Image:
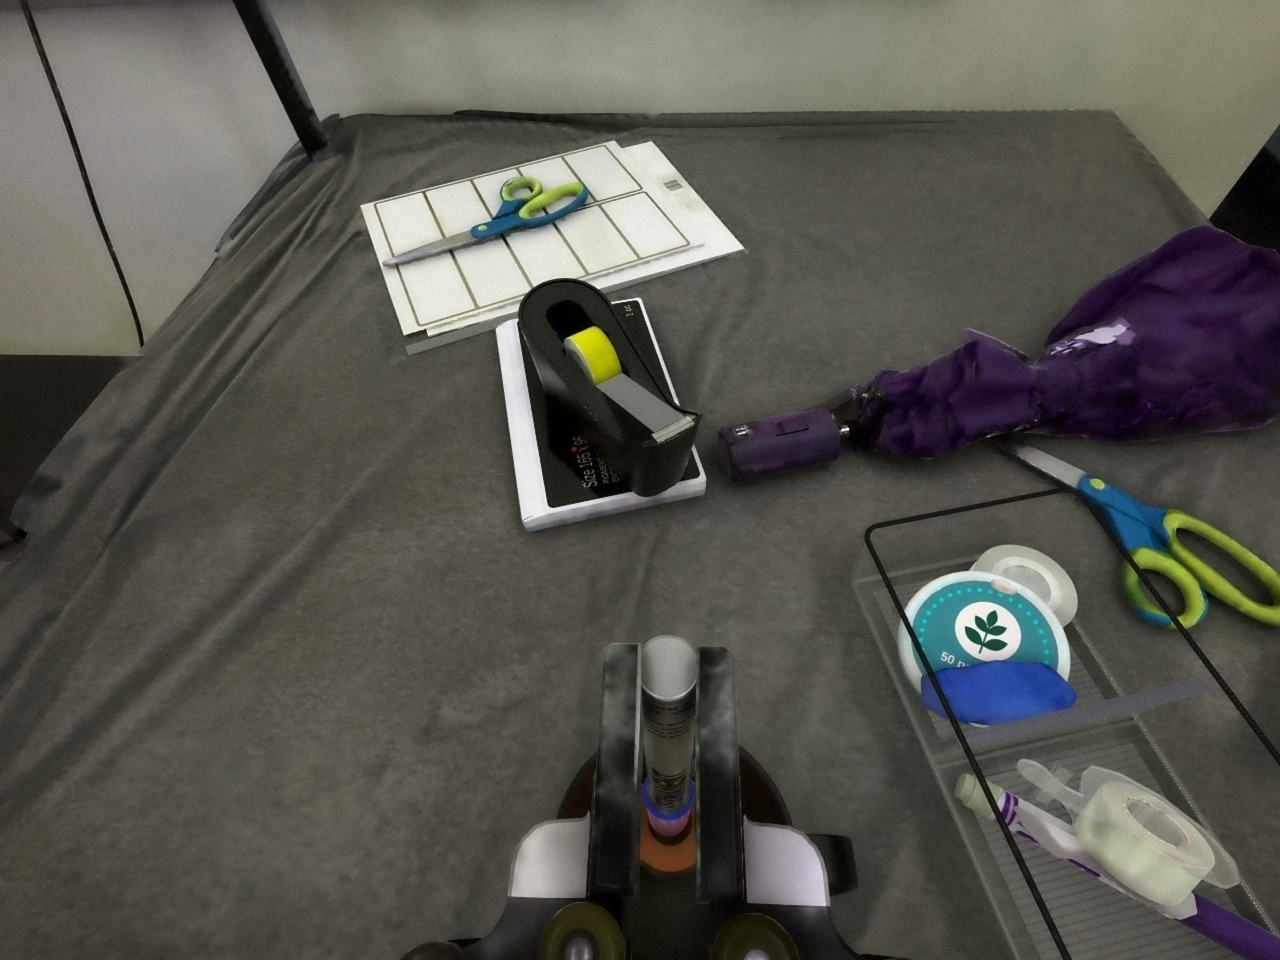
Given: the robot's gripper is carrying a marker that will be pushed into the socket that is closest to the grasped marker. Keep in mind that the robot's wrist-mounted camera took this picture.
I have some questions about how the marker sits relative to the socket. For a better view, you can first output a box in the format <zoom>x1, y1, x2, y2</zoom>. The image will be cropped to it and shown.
<zoom>610, 760, 710, 860</zoom>
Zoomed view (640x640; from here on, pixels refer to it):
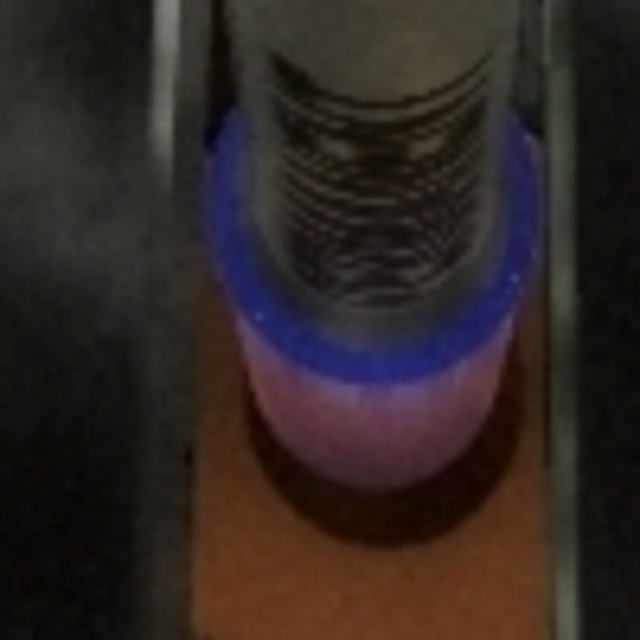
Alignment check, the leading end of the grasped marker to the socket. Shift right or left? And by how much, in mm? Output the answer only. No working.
1 mm right
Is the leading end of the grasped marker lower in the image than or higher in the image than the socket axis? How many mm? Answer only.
2 mm higher
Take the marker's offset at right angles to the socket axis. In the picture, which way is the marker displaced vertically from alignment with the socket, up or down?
Up
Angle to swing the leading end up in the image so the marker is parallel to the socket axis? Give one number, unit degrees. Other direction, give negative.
0.0
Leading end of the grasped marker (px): (374, 345)
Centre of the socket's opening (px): (383, 385)
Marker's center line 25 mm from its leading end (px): (373, 273)
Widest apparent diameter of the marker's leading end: 285 px
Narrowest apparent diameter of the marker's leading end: 253 px
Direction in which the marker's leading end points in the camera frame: [0.04, 0.59, 0.81]
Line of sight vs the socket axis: 7.8°
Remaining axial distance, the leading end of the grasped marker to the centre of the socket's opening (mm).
Can't tell exactly from nearly end-on: about 0 to 14 mm. A side view would help.
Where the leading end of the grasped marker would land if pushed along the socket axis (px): (374, 349)
